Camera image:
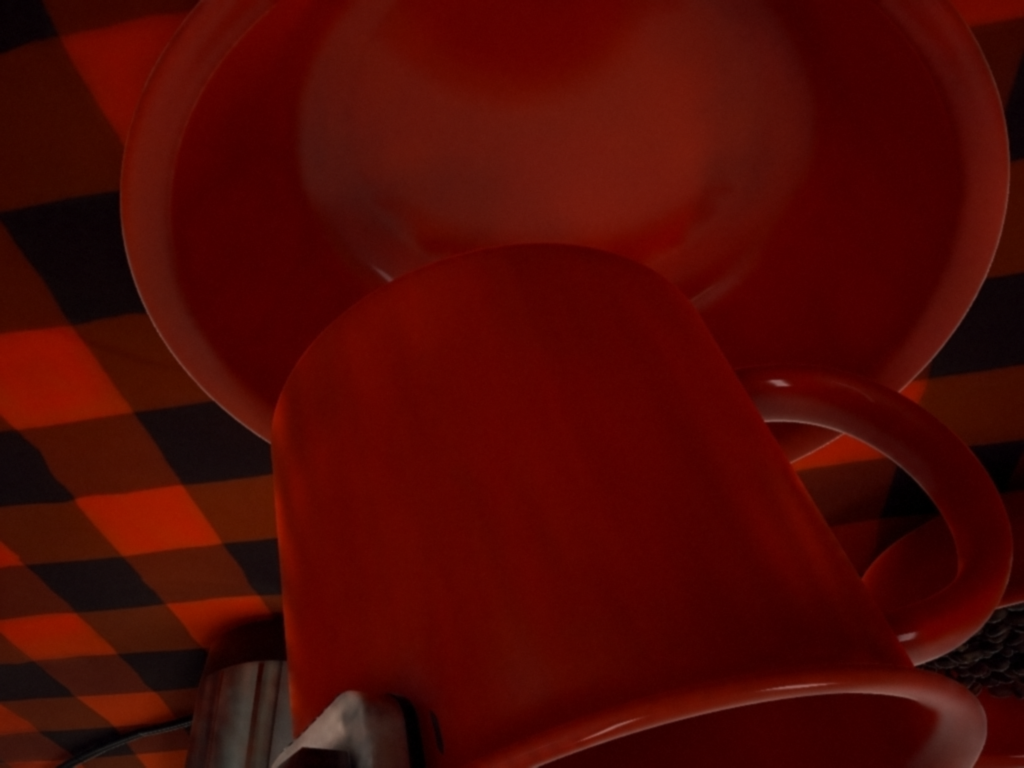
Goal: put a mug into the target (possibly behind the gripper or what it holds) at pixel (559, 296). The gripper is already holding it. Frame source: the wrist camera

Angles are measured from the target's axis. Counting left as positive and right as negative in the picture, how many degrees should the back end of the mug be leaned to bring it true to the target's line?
14°
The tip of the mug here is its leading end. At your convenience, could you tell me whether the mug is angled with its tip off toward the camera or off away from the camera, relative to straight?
Away
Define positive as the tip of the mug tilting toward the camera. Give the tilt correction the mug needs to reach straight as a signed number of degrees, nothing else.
3
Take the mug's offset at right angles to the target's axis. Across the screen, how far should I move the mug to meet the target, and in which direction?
12.5 mm to the right
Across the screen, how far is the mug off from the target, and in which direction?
12.5 mm to the left
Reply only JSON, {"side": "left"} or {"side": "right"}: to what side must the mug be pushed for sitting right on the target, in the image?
{"side": "right"}
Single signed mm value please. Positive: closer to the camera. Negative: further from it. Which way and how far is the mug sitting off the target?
-2.7
